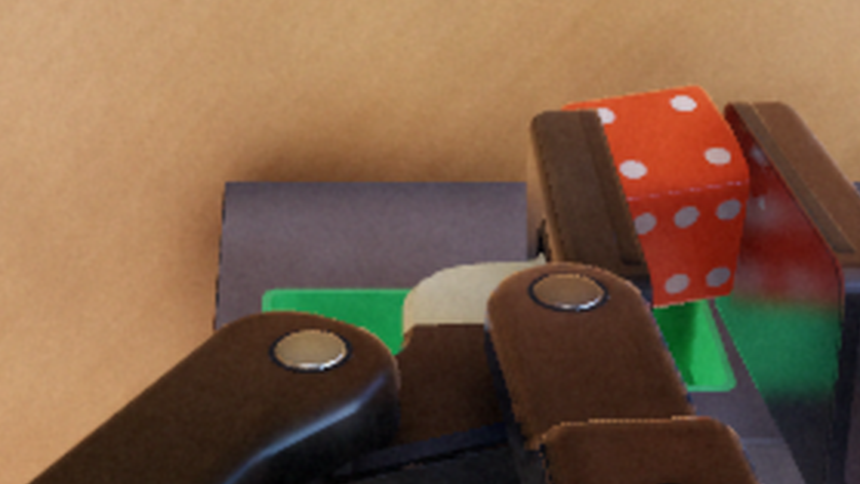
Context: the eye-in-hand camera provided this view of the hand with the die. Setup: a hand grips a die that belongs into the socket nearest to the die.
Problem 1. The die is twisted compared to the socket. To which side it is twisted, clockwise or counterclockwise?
Counterclockwise

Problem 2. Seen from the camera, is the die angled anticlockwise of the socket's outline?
Yes

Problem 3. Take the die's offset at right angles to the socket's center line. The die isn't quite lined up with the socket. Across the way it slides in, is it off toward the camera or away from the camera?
toward

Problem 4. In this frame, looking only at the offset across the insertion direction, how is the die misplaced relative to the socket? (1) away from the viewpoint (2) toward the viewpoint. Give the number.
2

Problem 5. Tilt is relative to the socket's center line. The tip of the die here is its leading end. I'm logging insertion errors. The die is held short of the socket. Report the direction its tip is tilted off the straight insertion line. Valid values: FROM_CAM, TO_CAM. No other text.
FROM_CAM

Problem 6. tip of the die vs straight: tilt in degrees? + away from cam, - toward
+8°

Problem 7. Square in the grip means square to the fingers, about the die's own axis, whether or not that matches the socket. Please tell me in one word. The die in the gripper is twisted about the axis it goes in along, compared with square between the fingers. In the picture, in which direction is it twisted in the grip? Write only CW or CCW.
CCW
